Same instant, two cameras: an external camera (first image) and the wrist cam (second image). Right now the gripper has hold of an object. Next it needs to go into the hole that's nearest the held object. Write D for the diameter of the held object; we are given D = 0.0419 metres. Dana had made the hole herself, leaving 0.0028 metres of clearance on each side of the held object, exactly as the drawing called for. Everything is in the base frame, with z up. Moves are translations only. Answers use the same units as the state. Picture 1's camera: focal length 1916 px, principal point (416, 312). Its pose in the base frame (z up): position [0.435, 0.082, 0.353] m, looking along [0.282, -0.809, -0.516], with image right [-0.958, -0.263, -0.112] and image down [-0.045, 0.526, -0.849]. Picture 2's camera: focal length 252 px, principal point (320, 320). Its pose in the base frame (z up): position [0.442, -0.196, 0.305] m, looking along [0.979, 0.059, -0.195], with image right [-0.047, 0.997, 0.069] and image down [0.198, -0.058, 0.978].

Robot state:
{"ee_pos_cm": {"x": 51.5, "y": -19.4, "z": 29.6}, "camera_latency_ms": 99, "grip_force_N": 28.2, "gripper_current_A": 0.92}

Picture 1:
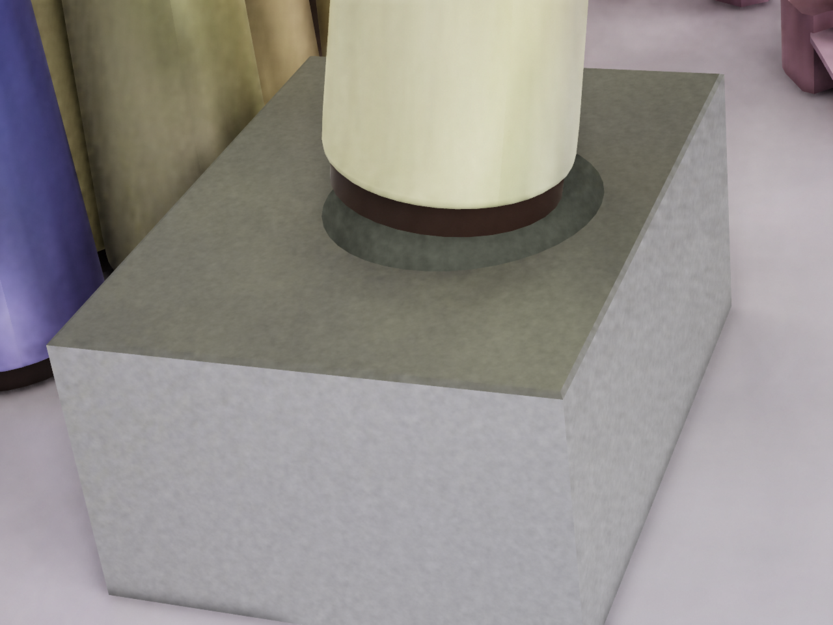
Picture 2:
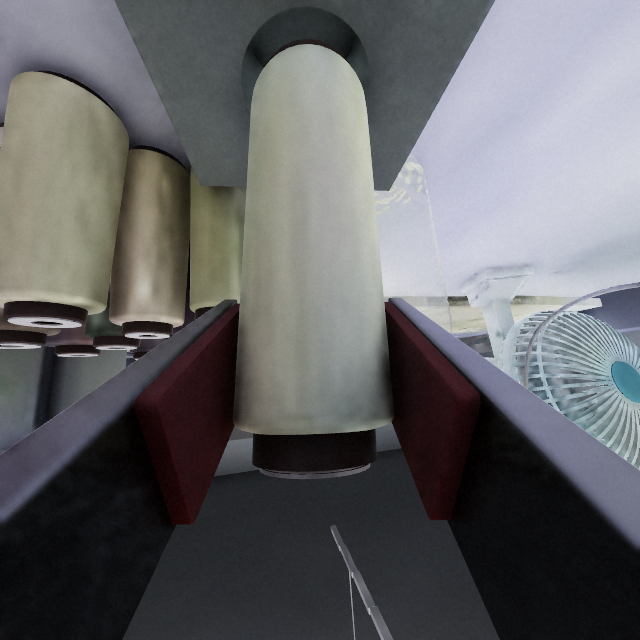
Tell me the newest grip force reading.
28.2 N
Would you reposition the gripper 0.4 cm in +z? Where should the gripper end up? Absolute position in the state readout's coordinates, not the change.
{"x": 51.5, "y": -19.4, "z": 30.0}
